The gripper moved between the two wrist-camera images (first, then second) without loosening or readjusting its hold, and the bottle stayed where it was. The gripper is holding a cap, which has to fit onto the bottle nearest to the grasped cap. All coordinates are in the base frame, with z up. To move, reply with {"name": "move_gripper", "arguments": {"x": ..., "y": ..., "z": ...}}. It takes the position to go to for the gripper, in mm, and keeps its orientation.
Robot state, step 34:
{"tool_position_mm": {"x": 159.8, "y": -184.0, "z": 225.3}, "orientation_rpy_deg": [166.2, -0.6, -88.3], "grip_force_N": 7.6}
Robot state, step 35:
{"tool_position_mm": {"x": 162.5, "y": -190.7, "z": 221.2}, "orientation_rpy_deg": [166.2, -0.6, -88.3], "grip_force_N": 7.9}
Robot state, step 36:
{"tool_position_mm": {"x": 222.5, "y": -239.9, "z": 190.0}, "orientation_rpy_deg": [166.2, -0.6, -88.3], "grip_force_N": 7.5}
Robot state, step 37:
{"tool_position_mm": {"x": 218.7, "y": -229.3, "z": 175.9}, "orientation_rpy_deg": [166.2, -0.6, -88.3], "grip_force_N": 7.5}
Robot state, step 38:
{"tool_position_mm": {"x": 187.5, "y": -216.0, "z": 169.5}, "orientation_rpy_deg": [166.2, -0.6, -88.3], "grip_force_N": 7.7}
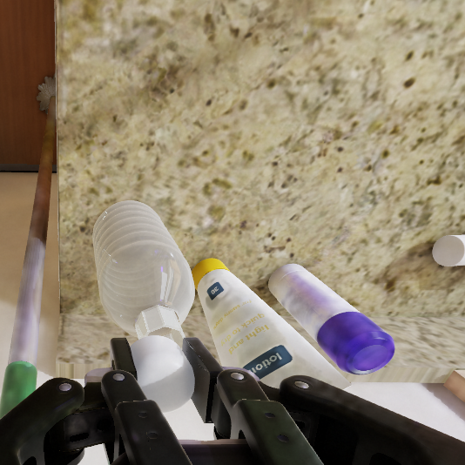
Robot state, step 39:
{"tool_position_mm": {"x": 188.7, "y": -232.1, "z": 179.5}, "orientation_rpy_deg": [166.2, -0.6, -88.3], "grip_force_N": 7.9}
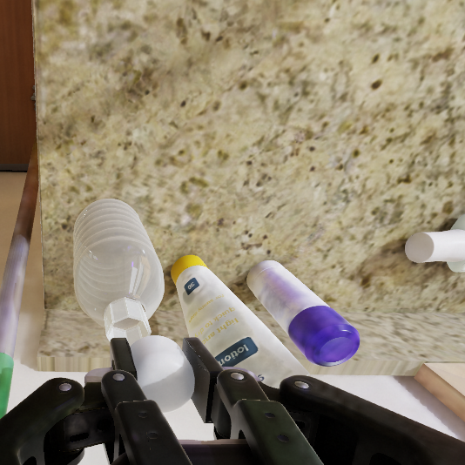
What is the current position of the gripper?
{"x": 188.7, "y": -232.1, "z": 179.5}

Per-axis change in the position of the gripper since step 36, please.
{"x": -33.8, "y": 7.8, "z": -10.5}

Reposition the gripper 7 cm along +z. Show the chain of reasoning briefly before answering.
Now at {"x": 188.7, "y": -232.1, "z": 179.5}
Move by {"x": 0.0, "y": 0.0, "z": 70.0}
x: 188.7 + 0.0 = 188.7
y: -232.1 + 0.0 = -232.1
z: 179.5 + 70.0 = 249.5
Answer: {"name": "move_gripper", "arguments": {"x": 188.7, "y": -232.1, "z": 249.5}}

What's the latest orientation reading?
[166.2, -0.6, -88.3]
